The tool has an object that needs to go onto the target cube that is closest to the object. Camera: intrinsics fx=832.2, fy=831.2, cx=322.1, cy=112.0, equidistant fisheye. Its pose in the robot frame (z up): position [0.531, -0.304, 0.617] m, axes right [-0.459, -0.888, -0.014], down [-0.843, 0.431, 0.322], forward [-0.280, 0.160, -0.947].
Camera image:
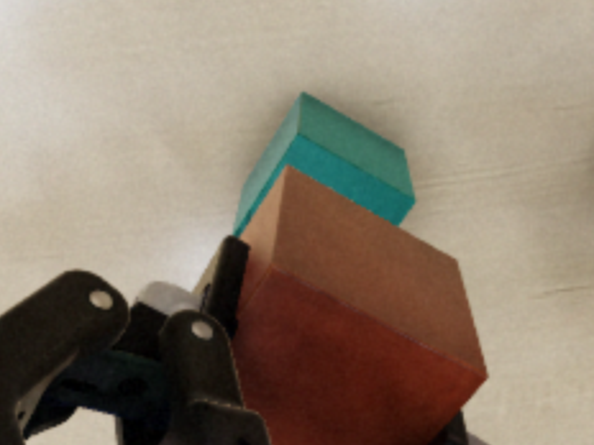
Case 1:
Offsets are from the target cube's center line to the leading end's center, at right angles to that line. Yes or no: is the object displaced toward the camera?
Yes

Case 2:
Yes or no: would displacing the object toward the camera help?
No

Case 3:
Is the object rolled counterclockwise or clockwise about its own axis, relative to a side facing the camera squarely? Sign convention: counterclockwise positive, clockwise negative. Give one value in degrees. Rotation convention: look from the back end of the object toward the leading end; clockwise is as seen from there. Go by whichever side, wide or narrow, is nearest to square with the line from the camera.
-29

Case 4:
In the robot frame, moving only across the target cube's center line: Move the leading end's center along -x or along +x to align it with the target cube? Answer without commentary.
-x

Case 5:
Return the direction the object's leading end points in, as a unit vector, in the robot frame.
[-0.01, 0.00, -1.00]

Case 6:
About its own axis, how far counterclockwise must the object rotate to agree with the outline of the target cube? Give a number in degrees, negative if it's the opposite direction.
0

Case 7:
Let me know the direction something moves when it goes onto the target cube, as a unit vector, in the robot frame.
[0.00, 0.00, -1.00]
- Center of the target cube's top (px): [322, 222]
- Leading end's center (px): [321, 288]
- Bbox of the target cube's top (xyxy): [228, 132, 418, 303]
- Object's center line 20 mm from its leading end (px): [319, 331]
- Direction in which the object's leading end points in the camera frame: [0.02, -0.32, 0.95]
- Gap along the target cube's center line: 58.9 mm
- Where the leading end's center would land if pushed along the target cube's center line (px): [324, 193]
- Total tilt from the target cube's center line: 1°
